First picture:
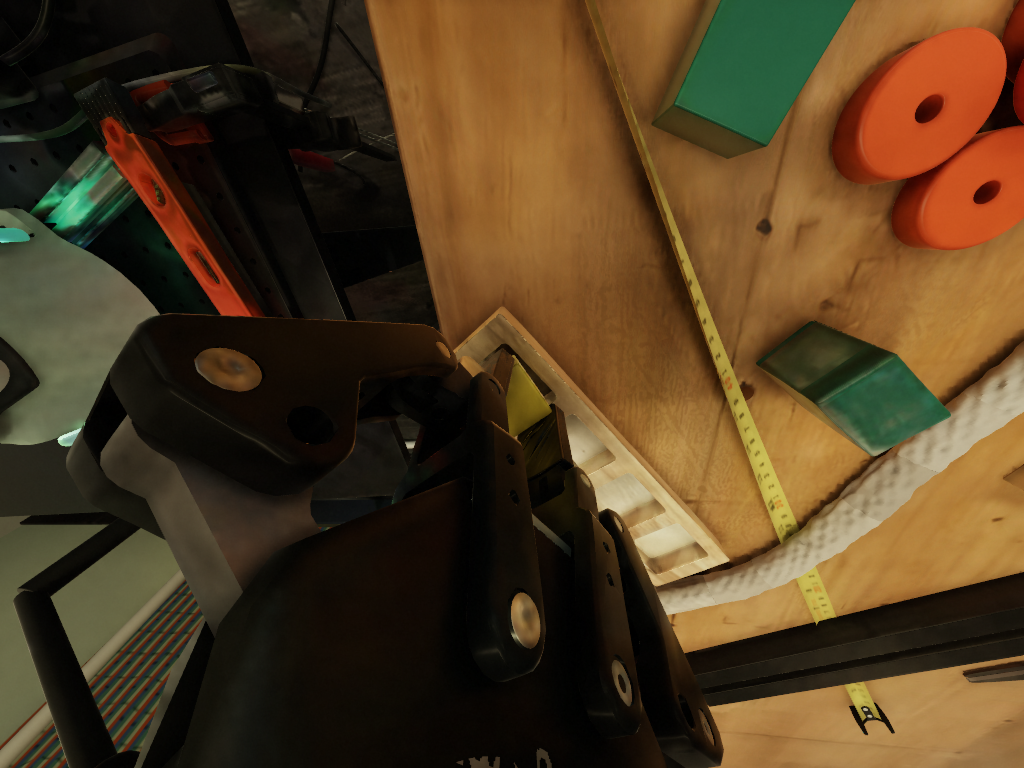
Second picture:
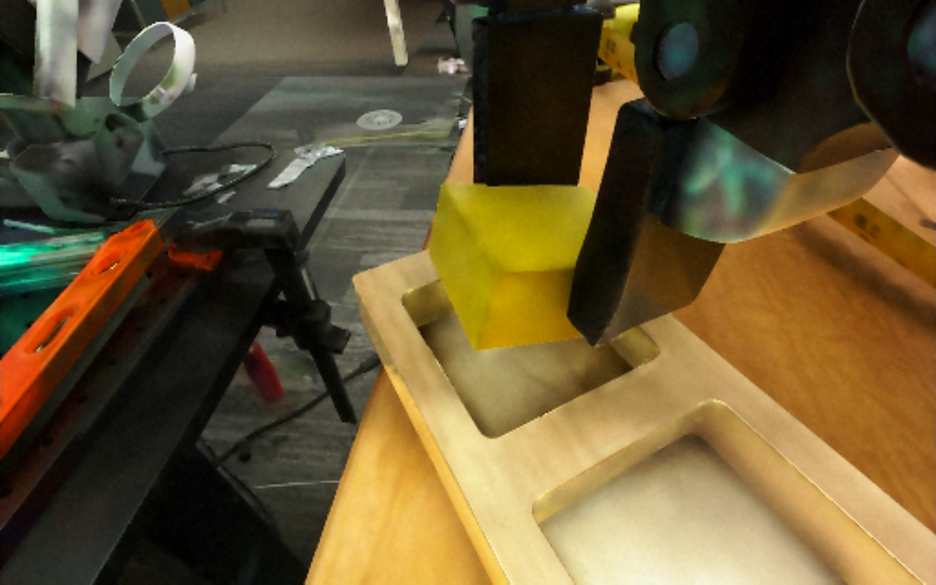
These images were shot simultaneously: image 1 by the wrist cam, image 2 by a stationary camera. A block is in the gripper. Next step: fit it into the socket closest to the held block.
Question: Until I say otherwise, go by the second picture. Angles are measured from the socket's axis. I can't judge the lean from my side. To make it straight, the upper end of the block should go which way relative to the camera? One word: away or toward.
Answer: toward

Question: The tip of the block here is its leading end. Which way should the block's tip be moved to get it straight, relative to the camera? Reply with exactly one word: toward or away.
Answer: away

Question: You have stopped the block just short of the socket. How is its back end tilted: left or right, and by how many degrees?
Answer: Right, 13°

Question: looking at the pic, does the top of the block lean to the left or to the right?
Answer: right

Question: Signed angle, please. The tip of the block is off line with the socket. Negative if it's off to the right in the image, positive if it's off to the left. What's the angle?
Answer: 13°

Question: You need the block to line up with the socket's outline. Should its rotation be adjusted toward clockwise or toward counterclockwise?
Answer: It should be adjusted toward counterclockwise.

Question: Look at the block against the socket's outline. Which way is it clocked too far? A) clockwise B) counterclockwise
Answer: A

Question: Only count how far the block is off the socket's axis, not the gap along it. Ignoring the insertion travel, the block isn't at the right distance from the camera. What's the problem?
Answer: It's too far from the camera.

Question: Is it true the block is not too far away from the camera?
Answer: No

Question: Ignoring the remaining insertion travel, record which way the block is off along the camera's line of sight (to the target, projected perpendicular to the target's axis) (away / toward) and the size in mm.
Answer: Away, 1.9 mm
